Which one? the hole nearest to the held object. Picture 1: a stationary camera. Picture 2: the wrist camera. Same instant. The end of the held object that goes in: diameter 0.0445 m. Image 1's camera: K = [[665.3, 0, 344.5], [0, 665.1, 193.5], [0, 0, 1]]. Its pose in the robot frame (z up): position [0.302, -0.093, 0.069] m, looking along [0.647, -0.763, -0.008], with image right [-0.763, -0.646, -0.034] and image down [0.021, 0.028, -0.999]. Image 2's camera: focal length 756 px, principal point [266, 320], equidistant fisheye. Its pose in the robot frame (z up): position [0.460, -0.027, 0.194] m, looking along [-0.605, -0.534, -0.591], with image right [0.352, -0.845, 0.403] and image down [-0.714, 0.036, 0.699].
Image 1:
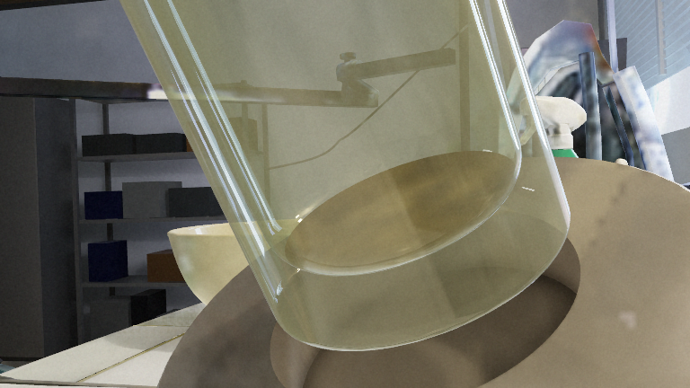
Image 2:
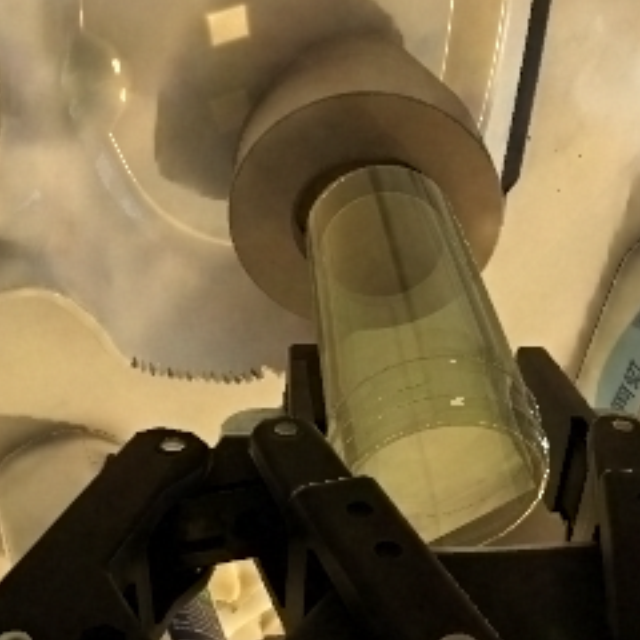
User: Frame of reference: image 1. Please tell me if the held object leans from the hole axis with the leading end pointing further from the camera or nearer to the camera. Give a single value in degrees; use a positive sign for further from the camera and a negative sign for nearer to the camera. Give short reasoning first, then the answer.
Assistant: Leading end at [419, 261]
30 mm back along its center line: [343, 70]
If it were straight, that would be at [346, 71]
The difference has a component of 3.5 px further from the camera
At about 1.65 px/mm, that's 3.5 / 1.65 = 2.1 mm
Its rear end leans asin(2.1 / 30) = 4° that way, so its leading end points nearer to the camera
Final answer: -4
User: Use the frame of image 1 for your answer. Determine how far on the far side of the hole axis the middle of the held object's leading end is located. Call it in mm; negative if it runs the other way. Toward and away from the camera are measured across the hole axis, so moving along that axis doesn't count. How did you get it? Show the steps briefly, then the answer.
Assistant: Image 1: leading end at [419, 261], hole at [416, 293]
Image 2: leading end at [380, 230], hole at [367, 222]
Let g be the gap along the axis, d the offset away from image 1's camera, and s the offset to the right in image 1
s ≈ 2.1 mm
In image 1 it looks 4.3 mm out along the axis: 0.85 g + 0.53 d - 0.01 s = 4.3
In image 2 it looks 3.6 mm across the axis (right is positive): 0.98 d + 0.2 s = 3.6
Solving: g = 3.1 mm, d = 3.2 mm
Final answer: 3.2
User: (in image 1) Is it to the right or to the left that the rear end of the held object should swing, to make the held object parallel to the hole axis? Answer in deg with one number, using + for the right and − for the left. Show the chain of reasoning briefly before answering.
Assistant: Leading end at [419, 261]
30 mm back along its center line: [343, 70]
If it were straight, that would be at [346, 71]
The difference has a component of 2.1 px to the left
At about 7.64 px/mm, that's 2.1 / 7.64 = 0.3 mm
Its rear end leans asin(0.3 / 30) = 1° that way, so its leading end points to the right
Final answer: 1
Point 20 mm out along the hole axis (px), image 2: [370, 259]
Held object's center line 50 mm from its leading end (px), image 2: [405, 333]
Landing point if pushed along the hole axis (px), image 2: [379, 225]
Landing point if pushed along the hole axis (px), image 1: [425, 277]
